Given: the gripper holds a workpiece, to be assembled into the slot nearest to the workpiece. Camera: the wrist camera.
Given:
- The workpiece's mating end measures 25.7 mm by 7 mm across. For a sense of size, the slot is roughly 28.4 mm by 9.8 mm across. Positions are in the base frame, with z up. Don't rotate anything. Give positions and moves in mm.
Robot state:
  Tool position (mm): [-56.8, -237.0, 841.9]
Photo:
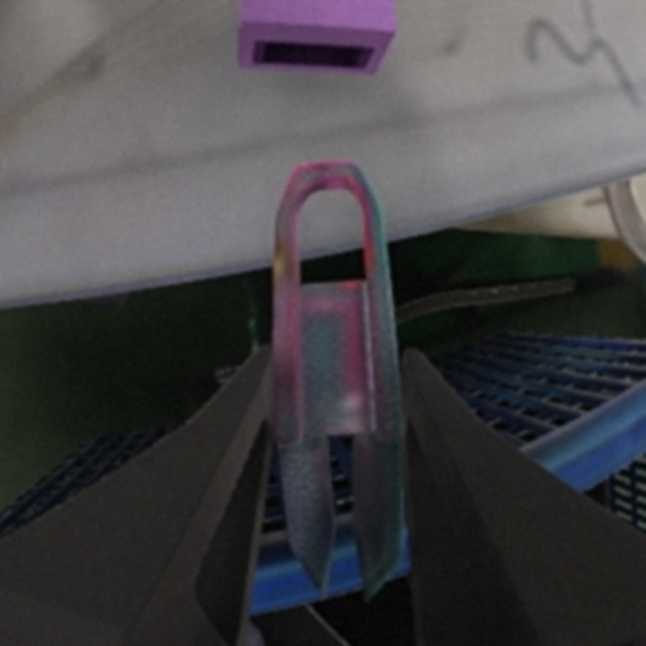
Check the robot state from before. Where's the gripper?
[-56.8, -237.0, 841.9]
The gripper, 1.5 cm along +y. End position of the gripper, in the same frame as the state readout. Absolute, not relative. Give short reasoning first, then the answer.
Now at [-56.8, -237.0, 841.9]
Move by [0.0, 15.0, 0.0]
x: -56.8 + 0.0 = -56.8
y: -237.0 + 15.0 = -222.0
z: 841.9 + 0.0 = 841.9
Final answer: [-56.8, -222.0, 841.9]
